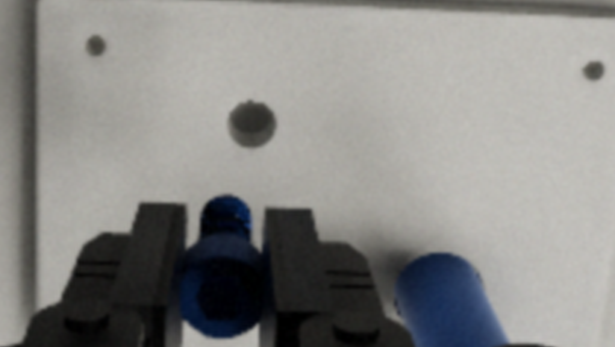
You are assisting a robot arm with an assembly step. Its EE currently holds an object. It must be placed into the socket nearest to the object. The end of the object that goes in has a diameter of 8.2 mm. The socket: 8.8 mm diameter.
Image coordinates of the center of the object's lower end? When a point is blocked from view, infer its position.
(226, 217)
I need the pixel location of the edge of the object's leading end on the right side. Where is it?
(251, 217)
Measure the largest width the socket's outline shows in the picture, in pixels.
48 px
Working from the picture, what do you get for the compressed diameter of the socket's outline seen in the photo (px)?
46 px
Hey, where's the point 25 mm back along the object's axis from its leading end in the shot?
(222, 287)
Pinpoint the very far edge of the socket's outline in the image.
(251, 147)
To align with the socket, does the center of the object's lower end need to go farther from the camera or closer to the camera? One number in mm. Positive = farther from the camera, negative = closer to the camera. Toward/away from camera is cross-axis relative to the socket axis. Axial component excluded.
-7.4
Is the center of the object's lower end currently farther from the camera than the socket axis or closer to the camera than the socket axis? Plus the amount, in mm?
farther, 7.4 mm
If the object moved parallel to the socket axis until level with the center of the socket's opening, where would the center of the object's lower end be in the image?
(227, 162)
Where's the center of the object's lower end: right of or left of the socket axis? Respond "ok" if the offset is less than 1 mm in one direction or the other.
left
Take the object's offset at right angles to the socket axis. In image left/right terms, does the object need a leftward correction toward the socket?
No
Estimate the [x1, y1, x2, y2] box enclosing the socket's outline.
[227, 101, 275, 147]
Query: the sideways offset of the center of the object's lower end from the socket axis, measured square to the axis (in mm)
8.7 mm
